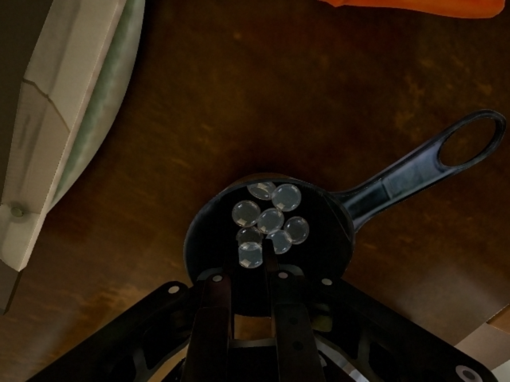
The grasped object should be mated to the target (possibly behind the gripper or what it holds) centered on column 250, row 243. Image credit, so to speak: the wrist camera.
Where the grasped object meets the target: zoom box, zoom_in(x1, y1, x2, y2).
zoom_in(190, 220, 290, 320)
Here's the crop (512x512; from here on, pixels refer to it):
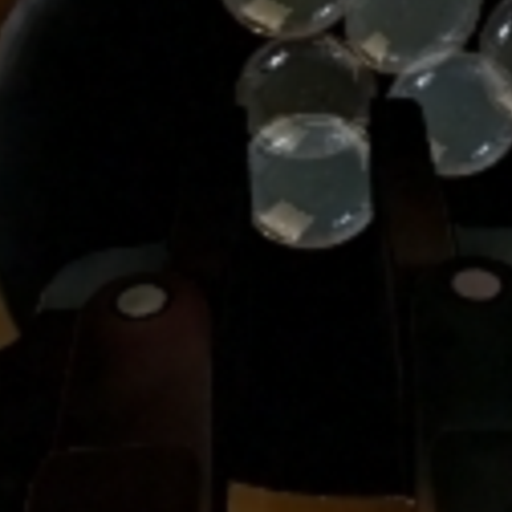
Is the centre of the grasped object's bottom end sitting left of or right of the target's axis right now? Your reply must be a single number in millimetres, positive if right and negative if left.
0.1
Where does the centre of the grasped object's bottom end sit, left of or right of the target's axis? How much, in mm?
Right, 0.1 mm
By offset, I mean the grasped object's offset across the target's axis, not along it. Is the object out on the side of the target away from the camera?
Yes
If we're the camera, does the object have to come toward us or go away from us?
toward us
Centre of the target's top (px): (308, 119)
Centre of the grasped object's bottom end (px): (311, 164)
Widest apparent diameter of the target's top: 87 px
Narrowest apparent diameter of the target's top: 72 px
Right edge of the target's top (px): (351, 117)
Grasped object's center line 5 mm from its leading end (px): (311, 188)
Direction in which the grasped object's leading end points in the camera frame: [-0.03, -0.36, 0.93]
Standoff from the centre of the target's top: 3.0 mm
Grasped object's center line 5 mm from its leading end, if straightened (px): (312, 188)
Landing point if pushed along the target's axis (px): (310, 150)
